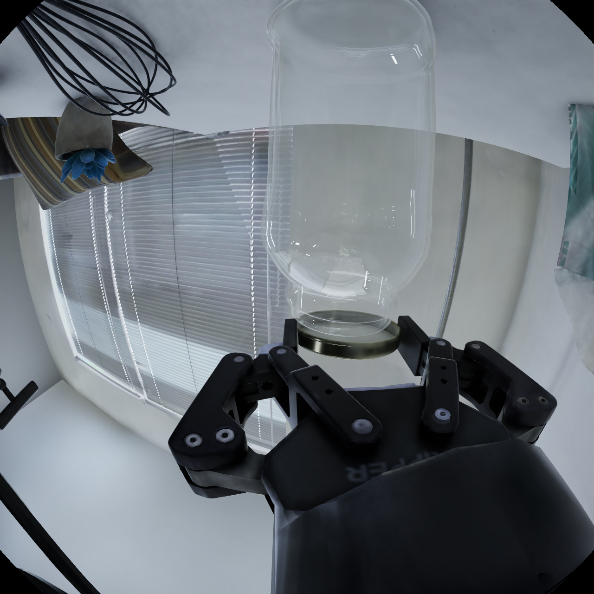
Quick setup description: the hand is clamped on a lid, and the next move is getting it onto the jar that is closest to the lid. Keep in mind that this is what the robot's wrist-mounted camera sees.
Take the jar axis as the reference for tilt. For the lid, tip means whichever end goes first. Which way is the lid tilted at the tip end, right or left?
Left

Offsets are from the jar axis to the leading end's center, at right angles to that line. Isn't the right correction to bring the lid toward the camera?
Yes

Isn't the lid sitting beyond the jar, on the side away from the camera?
Yes

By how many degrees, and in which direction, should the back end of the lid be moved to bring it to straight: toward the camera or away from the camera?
11°, away from the camera

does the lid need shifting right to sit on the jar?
no

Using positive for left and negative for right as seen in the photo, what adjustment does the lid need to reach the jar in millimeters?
+5.1 mm

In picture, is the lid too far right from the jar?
Yes
